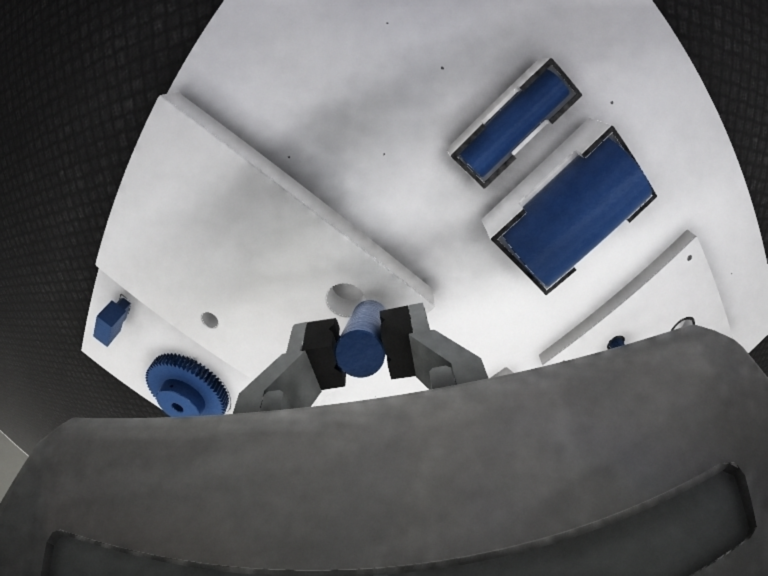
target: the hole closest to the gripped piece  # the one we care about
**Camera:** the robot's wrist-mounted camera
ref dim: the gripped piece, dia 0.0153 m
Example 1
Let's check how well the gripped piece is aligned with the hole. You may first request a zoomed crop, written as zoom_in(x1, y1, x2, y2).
zoom_in(280, 240, 490, 450)
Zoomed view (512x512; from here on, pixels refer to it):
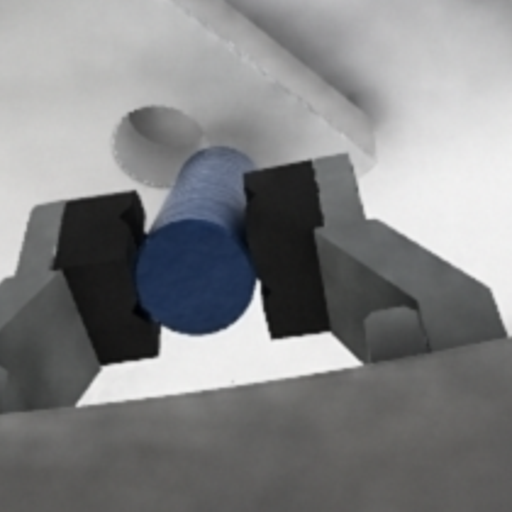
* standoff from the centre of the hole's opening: 6.9 mm
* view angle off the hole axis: 35°
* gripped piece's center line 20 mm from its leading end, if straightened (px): (210, 264)
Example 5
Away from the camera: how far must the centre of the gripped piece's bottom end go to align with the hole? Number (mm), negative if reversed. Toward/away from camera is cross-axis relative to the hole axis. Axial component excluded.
-1.1
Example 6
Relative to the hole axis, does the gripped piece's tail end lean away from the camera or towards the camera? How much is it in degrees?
23° towards
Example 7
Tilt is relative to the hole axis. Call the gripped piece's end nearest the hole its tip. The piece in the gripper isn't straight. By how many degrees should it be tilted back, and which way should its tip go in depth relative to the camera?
23°, tip toward the camera
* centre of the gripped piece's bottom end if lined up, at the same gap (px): (154, 171)
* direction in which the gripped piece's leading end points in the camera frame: [0.03, -0.15, 0.99]
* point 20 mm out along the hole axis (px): (143, 217)
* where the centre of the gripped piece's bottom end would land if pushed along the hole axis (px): (223, 166)
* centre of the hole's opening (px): (160, 148)
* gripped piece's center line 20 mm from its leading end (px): (211, 218)
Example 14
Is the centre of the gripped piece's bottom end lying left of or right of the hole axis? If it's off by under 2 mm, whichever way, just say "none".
right
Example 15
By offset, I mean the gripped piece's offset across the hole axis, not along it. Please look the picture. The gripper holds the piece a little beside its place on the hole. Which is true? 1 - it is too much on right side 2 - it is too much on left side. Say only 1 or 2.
1
